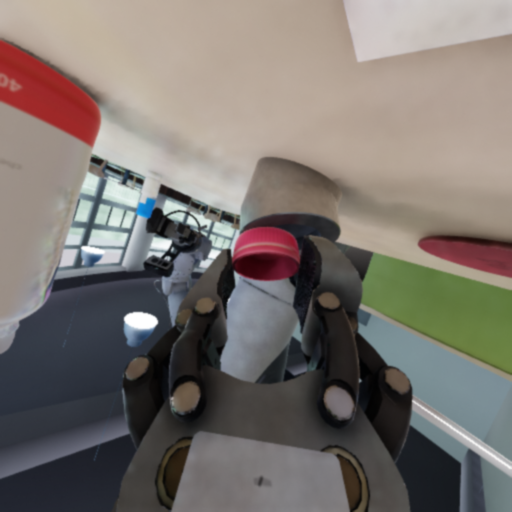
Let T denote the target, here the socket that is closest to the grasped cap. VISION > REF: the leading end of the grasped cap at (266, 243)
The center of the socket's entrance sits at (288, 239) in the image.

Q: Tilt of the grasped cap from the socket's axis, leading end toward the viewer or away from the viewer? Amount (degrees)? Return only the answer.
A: 8° away
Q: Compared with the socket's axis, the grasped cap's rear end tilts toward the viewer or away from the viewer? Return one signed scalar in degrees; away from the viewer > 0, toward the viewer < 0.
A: -8
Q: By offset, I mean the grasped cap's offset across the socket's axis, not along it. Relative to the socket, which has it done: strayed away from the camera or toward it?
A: toward
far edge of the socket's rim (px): (287, 251)
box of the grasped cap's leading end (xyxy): [235, 225, 296, 258]
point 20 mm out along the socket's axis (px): (289, 268)
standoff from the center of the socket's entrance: 4.8 mm
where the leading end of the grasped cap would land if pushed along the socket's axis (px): (266, 237)
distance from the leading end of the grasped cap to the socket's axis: 15.2 mm
